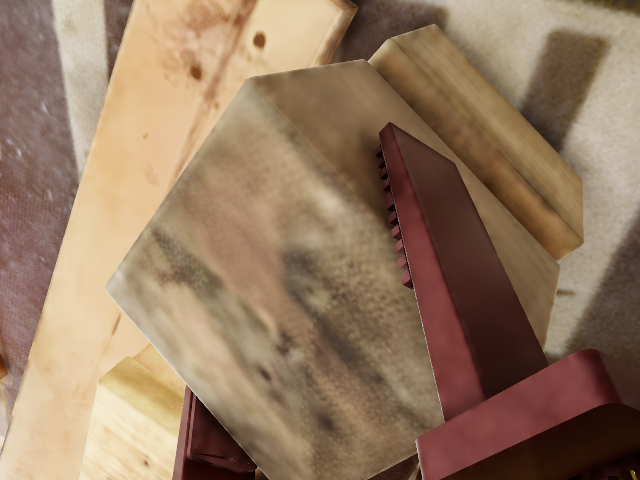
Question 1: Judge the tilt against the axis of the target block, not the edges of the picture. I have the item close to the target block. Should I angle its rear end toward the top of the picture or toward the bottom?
Bottom
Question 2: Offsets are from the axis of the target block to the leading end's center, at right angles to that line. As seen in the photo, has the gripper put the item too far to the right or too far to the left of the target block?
It has put it too far to the left.
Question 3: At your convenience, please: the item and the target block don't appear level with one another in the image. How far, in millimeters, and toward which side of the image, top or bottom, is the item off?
Toward the bottom, 4.8 mm
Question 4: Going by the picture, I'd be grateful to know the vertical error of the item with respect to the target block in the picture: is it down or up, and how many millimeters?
Down, 4.8 mm
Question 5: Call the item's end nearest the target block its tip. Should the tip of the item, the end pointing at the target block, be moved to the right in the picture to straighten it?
No
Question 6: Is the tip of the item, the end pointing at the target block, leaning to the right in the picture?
Yes
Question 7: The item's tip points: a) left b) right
b
